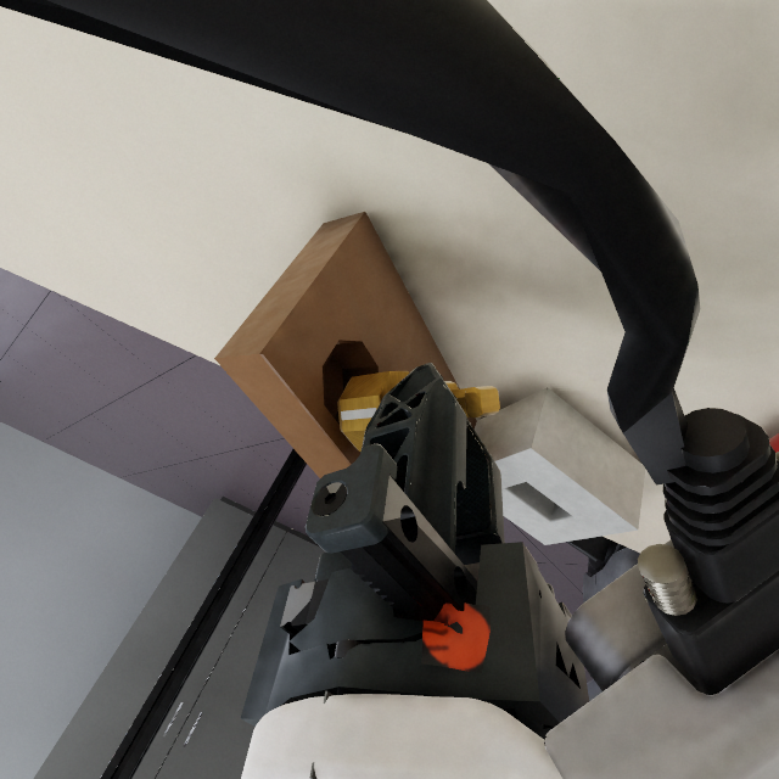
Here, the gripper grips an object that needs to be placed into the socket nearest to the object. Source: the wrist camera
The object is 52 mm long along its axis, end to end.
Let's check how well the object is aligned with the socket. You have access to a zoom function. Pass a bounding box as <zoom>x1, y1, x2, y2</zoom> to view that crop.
<zoom>250, 240, 550, 540</zoom>
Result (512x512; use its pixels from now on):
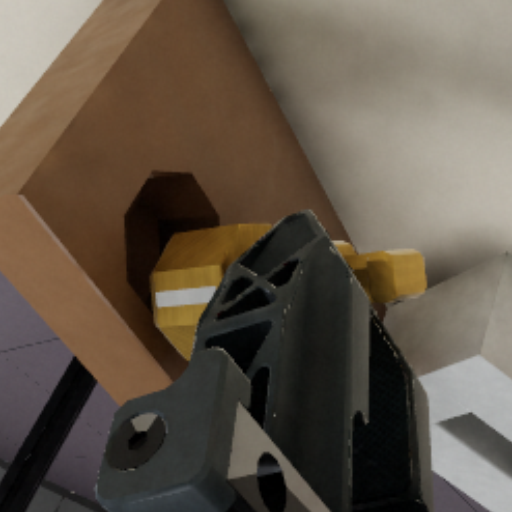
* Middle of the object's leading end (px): (186, 296)
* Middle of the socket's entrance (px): (176, 246)
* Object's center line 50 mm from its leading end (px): (402, 274)
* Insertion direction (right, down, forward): [-0.82, 0.03, 0.58]
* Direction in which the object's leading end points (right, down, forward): [-0.81, 0.10, 0.58]
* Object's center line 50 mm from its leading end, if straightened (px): (405, 294)
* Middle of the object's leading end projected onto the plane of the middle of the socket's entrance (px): (178, 296)
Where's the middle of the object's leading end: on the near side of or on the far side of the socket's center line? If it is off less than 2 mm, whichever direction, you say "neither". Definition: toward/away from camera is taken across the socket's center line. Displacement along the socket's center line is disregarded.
neither
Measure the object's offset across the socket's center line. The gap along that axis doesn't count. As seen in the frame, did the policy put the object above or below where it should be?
Below
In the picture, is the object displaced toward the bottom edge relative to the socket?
Yes
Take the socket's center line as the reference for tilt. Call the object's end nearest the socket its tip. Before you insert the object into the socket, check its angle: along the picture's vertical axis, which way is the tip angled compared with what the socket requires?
Down
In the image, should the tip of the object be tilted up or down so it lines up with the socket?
up
